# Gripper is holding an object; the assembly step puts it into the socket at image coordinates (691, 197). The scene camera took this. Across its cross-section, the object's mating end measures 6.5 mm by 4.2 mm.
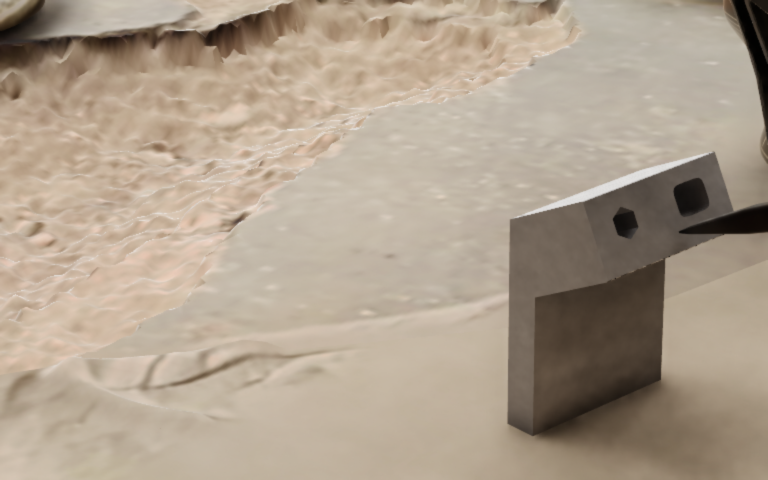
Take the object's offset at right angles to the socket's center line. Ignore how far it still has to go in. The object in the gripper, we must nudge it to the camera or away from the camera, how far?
Away from the camera, 5.2 mm.
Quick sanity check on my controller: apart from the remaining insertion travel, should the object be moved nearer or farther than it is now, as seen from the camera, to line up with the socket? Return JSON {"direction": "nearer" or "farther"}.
{"direction": "farther"}
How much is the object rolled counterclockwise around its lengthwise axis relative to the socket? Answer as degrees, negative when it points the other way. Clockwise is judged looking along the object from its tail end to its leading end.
+0.9
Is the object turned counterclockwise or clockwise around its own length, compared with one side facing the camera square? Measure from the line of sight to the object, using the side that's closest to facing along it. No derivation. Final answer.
counterclockwise
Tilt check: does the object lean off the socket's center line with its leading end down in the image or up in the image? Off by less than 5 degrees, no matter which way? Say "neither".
neither
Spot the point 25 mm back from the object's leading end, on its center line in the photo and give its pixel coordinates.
(762, 217)
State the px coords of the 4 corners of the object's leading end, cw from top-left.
(677, 230), (694, 223), (695, 228), (679, 235)
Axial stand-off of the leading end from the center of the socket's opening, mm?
1.6 mm
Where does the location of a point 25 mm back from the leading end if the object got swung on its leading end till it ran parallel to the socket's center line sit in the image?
(762, 212)
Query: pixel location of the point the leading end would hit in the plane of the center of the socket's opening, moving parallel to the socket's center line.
(682, 230)
